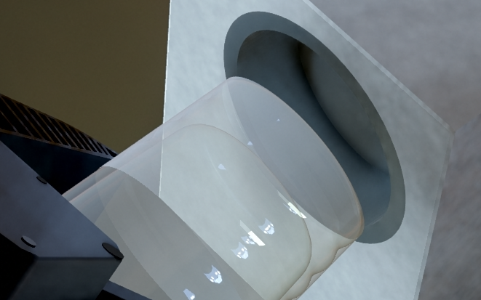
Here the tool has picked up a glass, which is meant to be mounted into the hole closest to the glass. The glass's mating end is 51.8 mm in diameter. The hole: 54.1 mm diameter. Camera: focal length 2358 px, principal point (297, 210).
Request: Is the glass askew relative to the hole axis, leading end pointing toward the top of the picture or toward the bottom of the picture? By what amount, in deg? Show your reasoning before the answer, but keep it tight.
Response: Leading end at (295, 156)
50 mm back along its center line: (140, 287)
If it were straight, that would be at (134, 265)
The difference has a component of 21.7 px toward the bottom of the picture
At about 4.32 px/mm, that's 21.7 / 4.32 = 5.0 mm
Its tail end leans asin(5.0 / 50) = 6° that way, so its leading end points toward the top of the picture
Answer: 6° up
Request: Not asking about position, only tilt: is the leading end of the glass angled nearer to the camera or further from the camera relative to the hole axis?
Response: Nearer
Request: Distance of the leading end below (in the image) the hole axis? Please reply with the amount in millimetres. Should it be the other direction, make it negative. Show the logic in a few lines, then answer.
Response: Leading end at (295, 156), hole at (312, 129)
Gap along the axis ≈ 6.1 mm
Pushed straight in, it lands at (314, 143)
Its miss has a component of 12.6 px toward the bottom of the picture
Scale that way ≈ 4.17 px/mm
Offset = 12.6 / 4.17 = 3.0 mm
Answer: 3.0
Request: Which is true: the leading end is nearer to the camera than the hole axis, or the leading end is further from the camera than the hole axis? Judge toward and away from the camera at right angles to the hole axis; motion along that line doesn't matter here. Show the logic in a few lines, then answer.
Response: Leading end at (295, 156), hole at (312, 129)
Gap along the axis ≈ 6.1 mm
Pushed straight in, it lands at (314, 143)
Its miss has a component of 6.2 px further from the camera
Scale that way ≈ 1.92 px/mm
Offset = 6.2 / 1.92 = 3.2 mm
Answer: Further
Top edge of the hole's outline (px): (248, 35)
